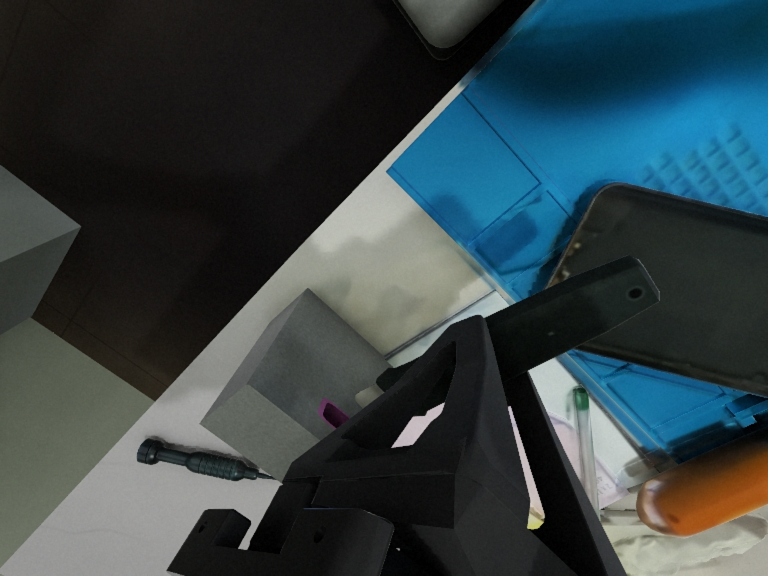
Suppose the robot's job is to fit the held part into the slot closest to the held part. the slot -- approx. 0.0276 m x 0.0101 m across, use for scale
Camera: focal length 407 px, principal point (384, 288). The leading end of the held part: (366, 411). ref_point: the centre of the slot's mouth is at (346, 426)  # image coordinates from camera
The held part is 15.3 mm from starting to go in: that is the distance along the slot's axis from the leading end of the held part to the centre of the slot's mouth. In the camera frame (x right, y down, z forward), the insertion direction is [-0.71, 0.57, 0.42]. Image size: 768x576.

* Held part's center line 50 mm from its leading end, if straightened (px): (454, 354)
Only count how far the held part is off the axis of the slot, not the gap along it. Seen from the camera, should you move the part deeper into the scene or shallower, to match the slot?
Deeper
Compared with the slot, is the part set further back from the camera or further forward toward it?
Further forward
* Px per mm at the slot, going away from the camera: 1.4
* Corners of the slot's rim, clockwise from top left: (327, 400), (369, 434), (365, 452), (321, 416)
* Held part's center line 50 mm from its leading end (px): (460, 366)
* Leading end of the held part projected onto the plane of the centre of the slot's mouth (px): (343, 426)
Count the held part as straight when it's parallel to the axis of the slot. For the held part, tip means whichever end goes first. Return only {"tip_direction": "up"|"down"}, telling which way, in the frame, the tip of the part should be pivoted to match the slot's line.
{"tip_direction": "down"}
